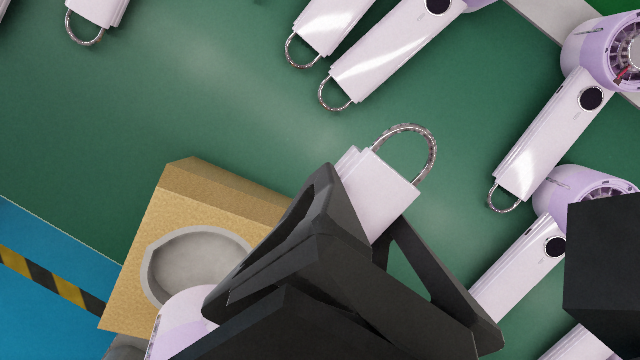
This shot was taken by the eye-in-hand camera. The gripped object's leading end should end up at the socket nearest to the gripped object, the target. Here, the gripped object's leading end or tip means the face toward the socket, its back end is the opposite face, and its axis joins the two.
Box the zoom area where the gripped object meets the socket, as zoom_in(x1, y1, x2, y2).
zoom_in(60, 120, 300, 360)
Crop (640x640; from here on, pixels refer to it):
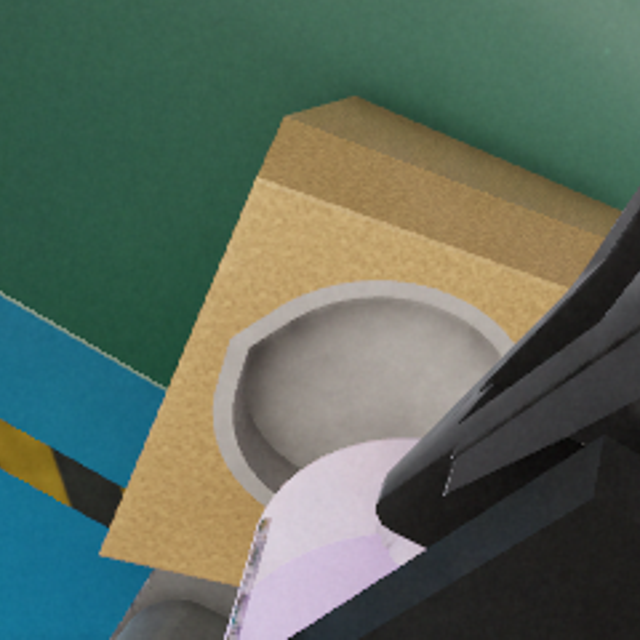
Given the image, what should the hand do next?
Move the gripped object 8.6 mm left and 10.0 mm to the near side. Then push it straight in.
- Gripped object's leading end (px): (402, 546)
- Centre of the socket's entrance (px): (378, 415)
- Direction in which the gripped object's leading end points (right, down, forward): [-0.17, -0.40, 0.90]
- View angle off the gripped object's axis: 44 deg
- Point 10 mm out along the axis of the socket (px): (375, 440)
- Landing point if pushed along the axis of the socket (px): (410, 449)
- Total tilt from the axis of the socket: 2 deg
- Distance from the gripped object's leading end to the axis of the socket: 13.2 mm
